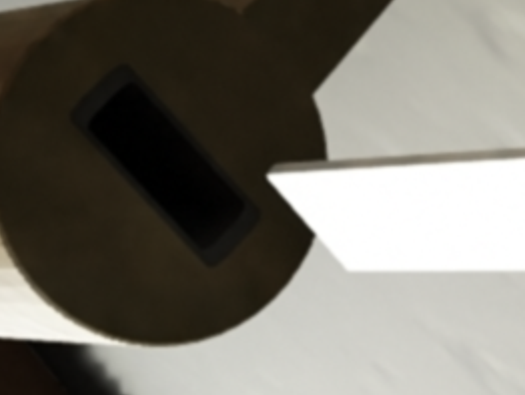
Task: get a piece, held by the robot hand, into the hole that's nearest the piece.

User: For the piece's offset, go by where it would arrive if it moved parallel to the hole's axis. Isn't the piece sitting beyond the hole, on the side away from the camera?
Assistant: Yes

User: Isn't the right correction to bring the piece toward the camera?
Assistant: Yes

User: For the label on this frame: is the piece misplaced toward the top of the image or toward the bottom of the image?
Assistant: Bottom

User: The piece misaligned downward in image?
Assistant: Yes
